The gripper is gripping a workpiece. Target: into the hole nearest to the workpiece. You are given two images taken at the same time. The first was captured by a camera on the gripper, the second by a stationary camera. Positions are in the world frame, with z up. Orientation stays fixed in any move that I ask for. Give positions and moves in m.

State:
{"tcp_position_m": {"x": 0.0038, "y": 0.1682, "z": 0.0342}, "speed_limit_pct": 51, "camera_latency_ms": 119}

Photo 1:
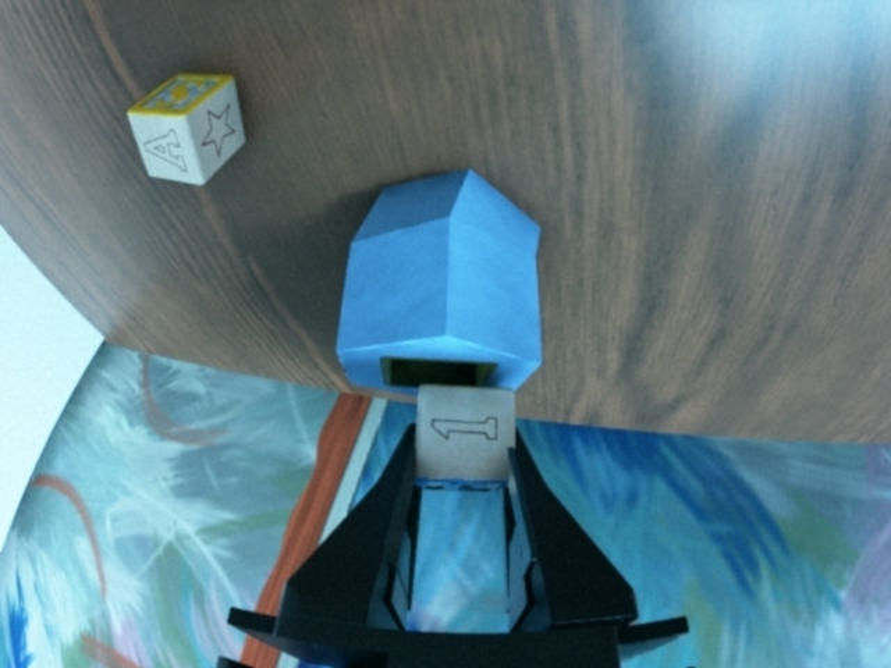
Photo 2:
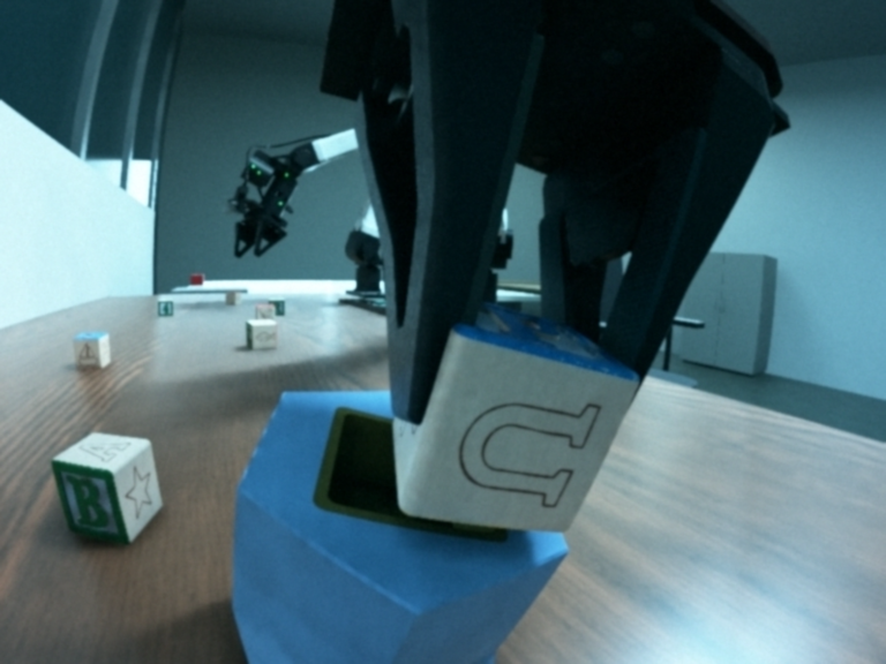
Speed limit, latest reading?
51%
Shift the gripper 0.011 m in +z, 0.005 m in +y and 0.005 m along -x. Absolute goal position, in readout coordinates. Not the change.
{"x": -0.0012, "y": 0.1732, "z": 0.0452}
